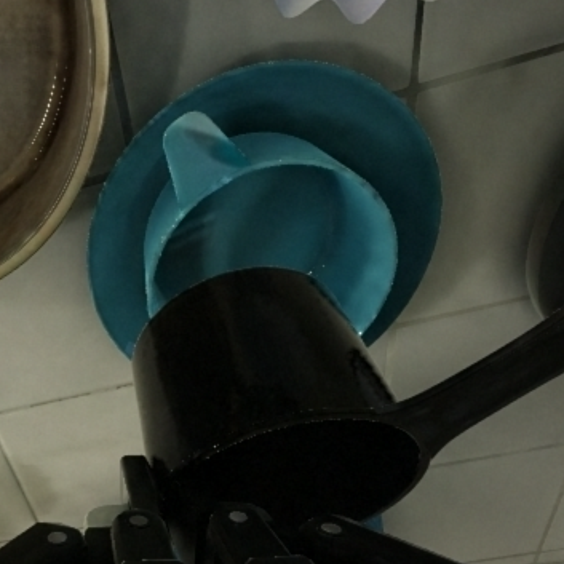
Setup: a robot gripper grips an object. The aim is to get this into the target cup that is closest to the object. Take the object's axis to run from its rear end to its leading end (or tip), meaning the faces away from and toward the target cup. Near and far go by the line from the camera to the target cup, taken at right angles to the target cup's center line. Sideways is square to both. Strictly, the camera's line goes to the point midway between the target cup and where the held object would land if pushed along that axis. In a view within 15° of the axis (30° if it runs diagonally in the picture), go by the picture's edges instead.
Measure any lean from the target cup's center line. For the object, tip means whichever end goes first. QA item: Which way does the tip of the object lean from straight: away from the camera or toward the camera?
The tip leans 14° toward the camera.
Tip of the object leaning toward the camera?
Yes
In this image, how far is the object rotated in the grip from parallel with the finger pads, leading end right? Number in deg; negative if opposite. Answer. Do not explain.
-3
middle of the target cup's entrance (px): (269, 288)
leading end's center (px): (231, 345)
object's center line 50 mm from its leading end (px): (274, 466)
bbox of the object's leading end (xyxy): [133, 263, 332, 407]
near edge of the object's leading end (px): (197, 278)
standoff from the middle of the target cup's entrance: 35.7 mm
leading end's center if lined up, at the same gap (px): (294, 337)
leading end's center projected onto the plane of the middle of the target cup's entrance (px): (213, 295)
